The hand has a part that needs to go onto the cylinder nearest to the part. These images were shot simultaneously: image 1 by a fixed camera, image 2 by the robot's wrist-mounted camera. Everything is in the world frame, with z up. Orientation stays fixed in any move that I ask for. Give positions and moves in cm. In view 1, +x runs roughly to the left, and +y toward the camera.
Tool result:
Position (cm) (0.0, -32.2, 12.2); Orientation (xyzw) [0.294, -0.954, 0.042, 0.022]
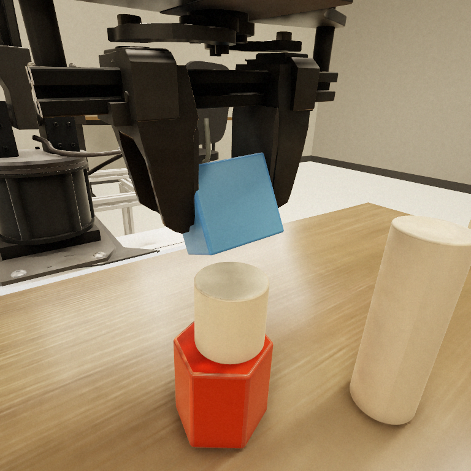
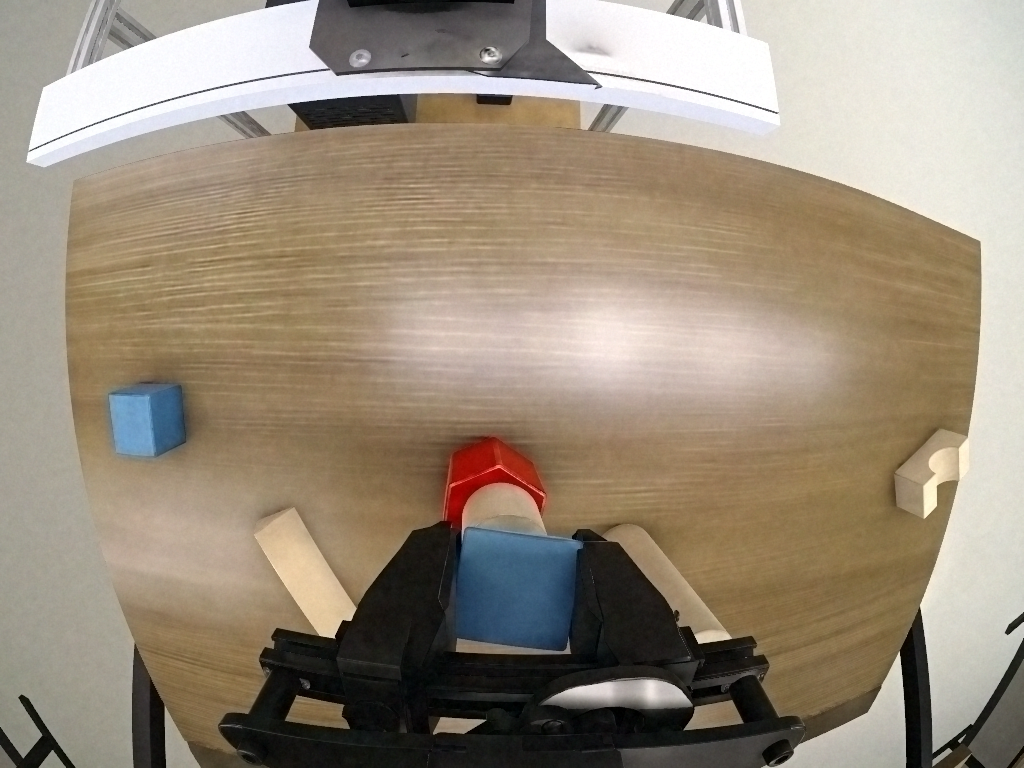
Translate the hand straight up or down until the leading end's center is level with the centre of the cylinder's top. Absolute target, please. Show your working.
Now at (0.0, -32.2, 12.2)
Move by (0.0, 0.0, -1.4)
x: 0.0 + 0.0 = 0.0
y: -32.2 + 0.0 = -32.2
z: 12.2 - 1.4 = 10.8
Answer: (0.0, -32.2, 10.8)

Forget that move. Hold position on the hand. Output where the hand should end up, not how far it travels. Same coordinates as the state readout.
(0.0, -32.2, 12.2)
